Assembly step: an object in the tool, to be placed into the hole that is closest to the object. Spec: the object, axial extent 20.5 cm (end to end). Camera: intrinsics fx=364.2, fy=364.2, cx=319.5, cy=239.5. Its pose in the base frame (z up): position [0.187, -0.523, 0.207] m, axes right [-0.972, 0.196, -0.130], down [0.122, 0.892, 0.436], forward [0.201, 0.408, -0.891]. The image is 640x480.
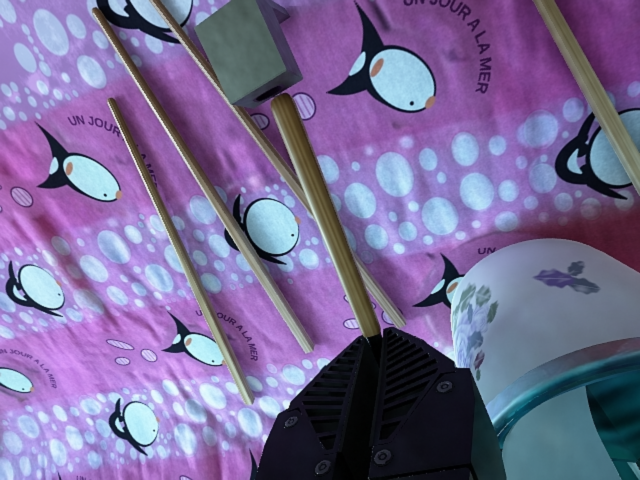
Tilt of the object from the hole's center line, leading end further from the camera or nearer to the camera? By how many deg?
8° further
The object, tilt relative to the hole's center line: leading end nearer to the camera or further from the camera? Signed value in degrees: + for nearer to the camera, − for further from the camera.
-8
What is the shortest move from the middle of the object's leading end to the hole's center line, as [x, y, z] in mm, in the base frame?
[2.2, -0.7, 5.6]
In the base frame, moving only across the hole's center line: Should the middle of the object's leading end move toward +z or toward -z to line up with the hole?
+z
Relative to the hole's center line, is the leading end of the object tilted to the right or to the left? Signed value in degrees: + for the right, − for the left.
3
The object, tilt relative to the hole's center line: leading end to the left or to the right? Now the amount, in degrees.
3° right
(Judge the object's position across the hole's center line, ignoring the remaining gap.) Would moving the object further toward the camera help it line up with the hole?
Yes
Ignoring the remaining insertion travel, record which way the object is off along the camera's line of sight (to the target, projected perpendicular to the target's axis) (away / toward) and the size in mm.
Away, 5.0 mm
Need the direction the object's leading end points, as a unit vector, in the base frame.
[0.24, -0.90, -0.36]
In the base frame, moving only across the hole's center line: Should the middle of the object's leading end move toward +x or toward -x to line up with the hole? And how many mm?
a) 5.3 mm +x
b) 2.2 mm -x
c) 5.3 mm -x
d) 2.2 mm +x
d
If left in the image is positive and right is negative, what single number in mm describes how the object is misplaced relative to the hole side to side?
-3.4 mm
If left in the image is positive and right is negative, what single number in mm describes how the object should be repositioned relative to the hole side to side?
+3.4 mm
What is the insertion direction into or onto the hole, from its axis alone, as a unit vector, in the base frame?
[0.27, -0.94, -0.22]
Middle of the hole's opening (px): (269, 93)
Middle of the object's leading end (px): (279, 96)
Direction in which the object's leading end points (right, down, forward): [-0.37, -0.93, 0.00]
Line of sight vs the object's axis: 68°
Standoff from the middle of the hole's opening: 1.7 mm
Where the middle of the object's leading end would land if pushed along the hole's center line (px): (277, 93)
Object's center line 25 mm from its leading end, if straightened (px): (304, 152)
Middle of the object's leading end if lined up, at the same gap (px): (271, 97)
